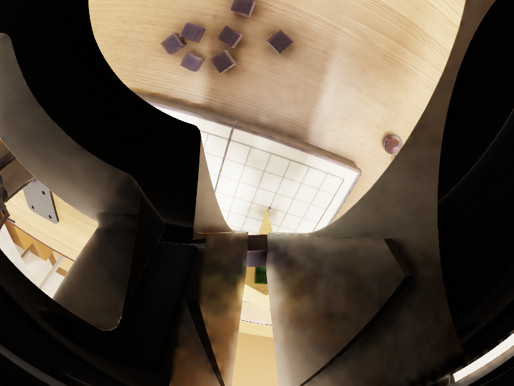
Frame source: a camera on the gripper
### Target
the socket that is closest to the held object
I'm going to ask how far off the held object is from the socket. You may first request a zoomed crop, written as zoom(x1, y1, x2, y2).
zoom(210, 210, 310, 310)
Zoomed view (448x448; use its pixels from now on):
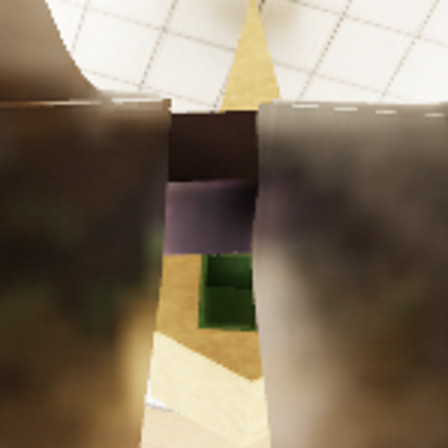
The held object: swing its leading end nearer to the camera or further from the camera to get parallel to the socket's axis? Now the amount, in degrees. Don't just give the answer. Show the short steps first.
If it were straight, the held object would be seen about 41° from end-on
It's seen about 43° from end-on
Its rear end leans 43 - 41 = 2° further from the camera, so its leading end points nearer to the camera
Answer: 2° further
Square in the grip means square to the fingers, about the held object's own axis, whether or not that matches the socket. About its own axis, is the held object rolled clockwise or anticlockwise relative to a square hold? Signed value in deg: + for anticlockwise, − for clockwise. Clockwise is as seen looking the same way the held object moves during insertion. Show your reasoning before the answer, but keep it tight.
Across its leading end, its midline runs from [154, 220] to [255, 217]
Square in the fingers, that would run from [154, 216] to [256, 221]
So it's rolled about 6° anticlockwise
Answer: +6
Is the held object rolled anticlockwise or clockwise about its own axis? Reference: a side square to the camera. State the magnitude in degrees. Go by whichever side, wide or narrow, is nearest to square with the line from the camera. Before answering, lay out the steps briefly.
Across its leading end, its midline runs from [154, 220] to [255, 217]
Square to the camera, that would run from [155, 214] to [256, 223]
So it's rolled about 9° anticlockwise
Answer: 9° anticlockwise
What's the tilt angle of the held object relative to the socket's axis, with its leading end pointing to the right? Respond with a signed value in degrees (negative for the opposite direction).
0
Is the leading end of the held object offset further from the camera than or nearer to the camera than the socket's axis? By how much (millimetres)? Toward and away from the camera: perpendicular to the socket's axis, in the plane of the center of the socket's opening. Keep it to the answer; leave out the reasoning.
3.9 mm nearer
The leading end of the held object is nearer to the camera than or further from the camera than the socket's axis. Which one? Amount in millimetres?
3.9 mm nearer
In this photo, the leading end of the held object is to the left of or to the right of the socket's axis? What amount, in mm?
6.2 mm left
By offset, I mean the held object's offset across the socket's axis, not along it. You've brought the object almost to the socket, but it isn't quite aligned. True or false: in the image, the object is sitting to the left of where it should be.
True
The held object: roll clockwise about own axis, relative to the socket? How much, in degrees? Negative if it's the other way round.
-7
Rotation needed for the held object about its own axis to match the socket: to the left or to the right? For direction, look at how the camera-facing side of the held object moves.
Left
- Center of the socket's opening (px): [252, 291]
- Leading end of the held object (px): [205, 219]
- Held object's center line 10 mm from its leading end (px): [211, 153]
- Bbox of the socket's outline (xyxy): [203, 254, 301, 329]
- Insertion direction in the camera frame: [-0.05, 0.84, 0.53]
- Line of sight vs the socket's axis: 38°
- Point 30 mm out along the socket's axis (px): [276, 113]
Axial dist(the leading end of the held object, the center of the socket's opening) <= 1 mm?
No
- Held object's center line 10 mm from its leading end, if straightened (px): [210, 154]
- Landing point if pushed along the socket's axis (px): [198, 310]
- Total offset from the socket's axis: 7.3 mm
